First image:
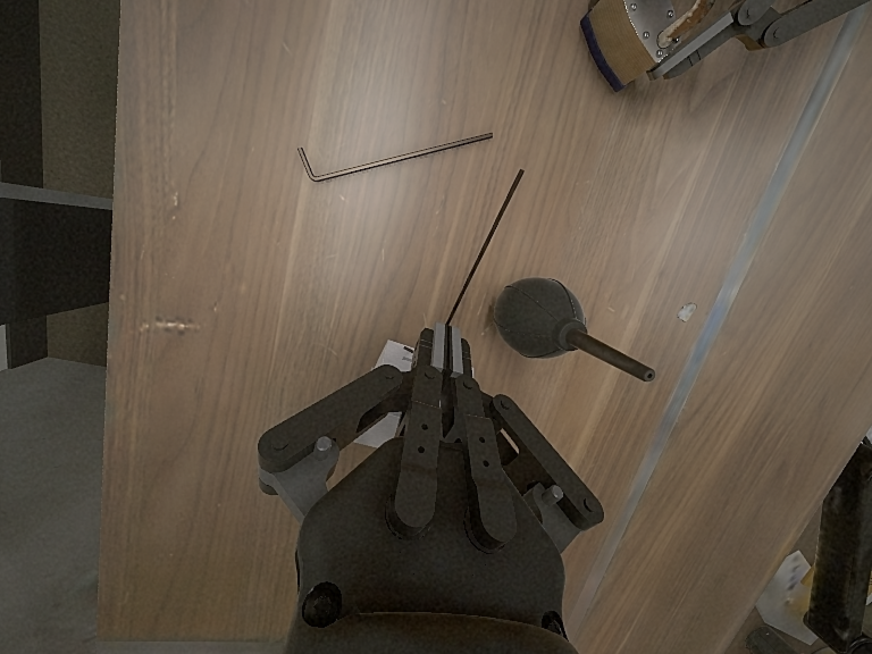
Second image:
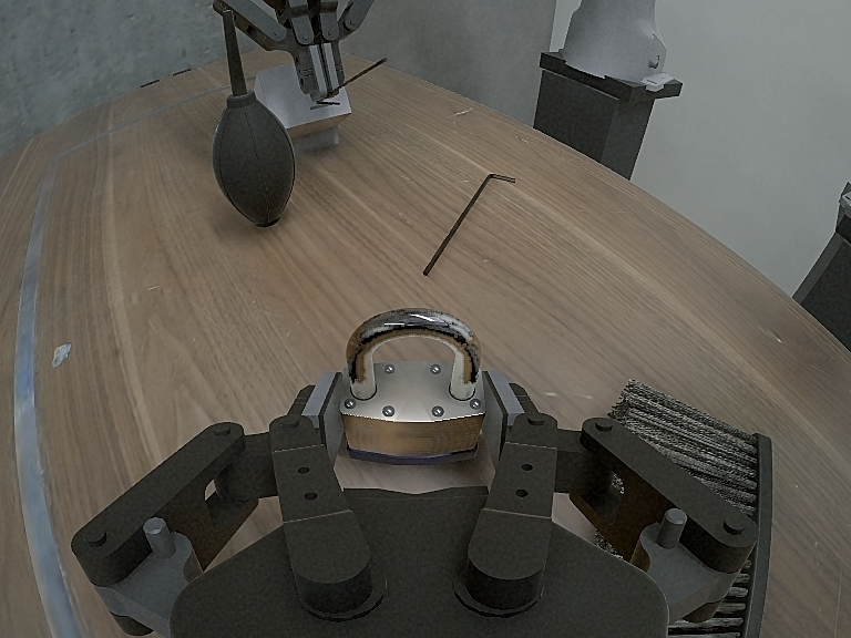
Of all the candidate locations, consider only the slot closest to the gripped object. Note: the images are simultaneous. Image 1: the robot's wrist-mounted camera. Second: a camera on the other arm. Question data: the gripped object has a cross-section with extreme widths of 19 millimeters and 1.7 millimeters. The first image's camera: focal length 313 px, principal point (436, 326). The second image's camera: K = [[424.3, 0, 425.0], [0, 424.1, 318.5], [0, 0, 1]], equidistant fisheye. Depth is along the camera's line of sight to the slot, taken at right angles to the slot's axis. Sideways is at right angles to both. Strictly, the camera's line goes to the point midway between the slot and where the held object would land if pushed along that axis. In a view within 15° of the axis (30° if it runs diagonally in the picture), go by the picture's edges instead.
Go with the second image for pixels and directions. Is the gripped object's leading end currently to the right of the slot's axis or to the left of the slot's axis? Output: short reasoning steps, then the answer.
Leading end at (327, 103), slot at (322, 105)
Gap along the axis ≈ 5.9 mm
Pushed straight in, it lands at (325, 105)
Its miss has a component of 3.5 px right
Scale that way ≈ 1.28 px/mm
Offset = 3.5 / 1.28 = 2.7 mm
=> right

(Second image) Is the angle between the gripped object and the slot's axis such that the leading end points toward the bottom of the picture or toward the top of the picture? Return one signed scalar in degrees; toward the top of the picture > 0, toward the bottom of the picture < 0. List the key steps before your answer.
Leading end at (327, 103)
50 mm back along its center line: (351, 88)
If it were straight, that would be at (344, 82)
The difference has a component of 5.3 px toward the bottom of the picture
At about 1.41 px/mm, that's 5.3 / 1.41 = 3.8 mm
Its rear end leans asin(3.8 / 50) = 4° that way, so its leading end points toward the top of the picture
=> 4

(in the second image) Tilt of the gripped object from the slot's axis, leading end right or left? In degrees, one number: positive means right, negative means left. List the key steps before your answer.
Leading end at (327, 103)
50 mm back along its center line: (351, 88)
If it were straight, that would be at (344, 82)
The difference has a component of 7.3 px right
At about 1.5 px/mm, that's 7.3 / 1.5 = 4.9 mm
Its rear end leans asin(4.9 / 50) = 6° that way, so its leading end points left
=> -6

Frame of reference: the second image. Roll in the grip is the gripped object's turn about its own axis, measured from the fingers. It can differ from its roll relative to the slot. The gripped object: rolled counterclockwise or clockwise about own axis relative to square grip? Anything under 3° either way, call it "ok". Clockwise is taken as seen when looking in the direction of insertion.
clockwise

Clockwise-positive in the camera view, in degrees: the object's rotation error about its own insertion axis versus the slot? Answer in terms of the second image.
15°

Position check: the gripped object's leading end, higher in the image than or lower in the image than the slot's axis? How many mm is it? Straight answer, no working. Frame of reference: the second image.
0.3 mm higher
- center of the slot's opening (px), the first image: (417, 362)
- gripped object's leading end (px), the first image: (416, 355)
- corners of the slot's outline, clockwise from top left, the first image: (402, 356), (431, 365), (431, 368), (402, 359)
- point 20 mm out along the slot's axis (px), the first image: (428, 344)
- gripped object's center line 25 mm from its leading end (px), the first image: (429, 327)
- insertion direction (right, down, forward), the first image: [-0.39, 0.62, 0.68]
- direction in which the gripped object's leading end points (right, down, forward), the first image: [-0.33, 0.71, 0.62]
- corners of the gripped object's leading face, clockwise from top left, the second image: (315, 101), (338, 103), (338, 105), (315, 104)
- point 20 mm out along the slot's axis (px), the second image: (328, 98)
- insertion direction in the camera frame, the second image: [-0.43, -0.20, 0.88]
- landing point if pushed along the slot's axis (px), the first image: (413, 360)
